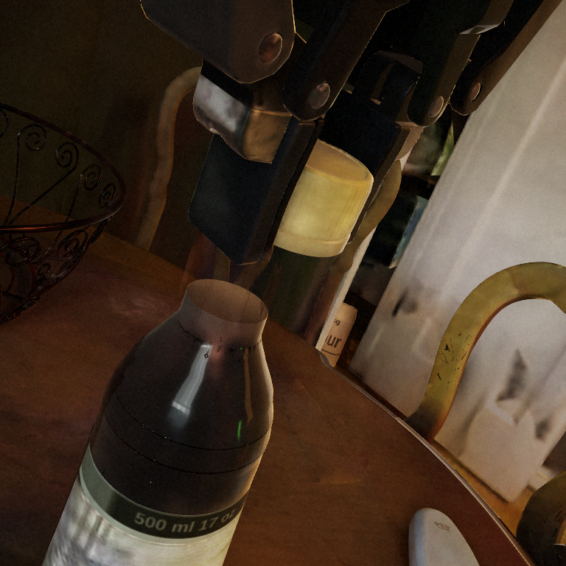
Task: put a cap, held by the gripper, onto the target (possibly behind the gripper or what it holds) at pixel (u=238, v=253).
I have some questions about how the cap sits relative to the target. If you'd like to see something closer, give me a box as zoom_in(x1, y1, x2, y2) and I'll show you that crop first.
zoom_in(90, 70, 400, 380)
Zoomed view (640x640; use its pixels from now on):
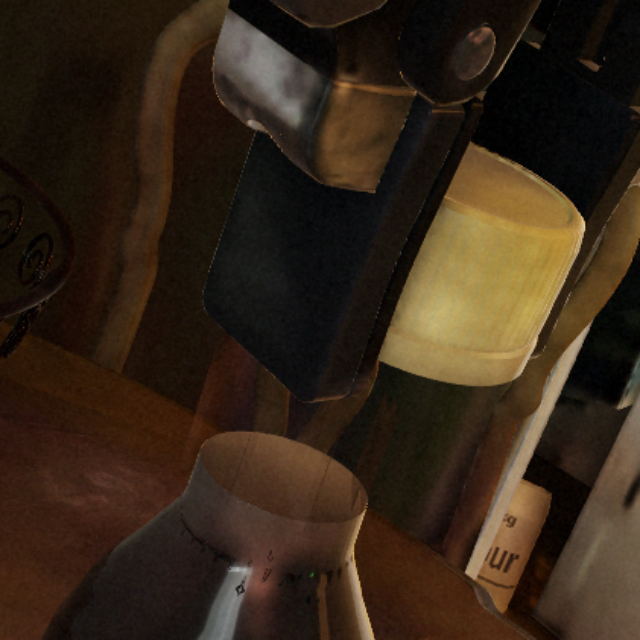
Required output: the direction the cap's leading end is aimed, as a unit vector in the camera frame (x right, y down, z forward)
[-0.35, 0.81, 0.46]
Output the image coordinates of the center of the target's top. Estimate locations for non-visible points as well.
[307, 377]
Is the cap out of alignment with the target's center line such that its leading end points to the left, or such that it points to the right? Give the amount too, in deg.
1° left
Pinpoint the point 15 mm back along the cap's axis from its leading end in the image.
[448, 208]
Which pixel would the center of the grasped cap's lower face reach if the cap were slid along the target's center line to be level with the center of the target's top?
[366, 418]
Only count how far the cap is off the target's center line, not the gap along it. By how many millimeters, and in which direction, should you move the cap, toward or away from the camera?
7 mm away from the camera
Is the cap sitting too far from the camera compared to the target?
No
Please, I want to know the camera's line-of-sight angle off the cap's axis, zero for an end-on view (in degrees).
68
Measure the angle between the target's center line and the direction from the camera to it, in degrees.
69
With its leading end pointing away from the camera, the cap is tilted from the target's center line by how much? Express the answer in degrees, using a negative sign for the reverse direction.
5
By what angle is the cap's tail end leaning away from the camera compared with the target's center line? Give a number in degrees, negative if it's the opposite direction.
-5
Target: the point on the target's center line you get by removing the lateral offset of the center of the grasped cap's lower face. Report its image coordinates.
[343, 275]
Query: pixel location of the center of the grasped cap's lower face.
[405, 314]
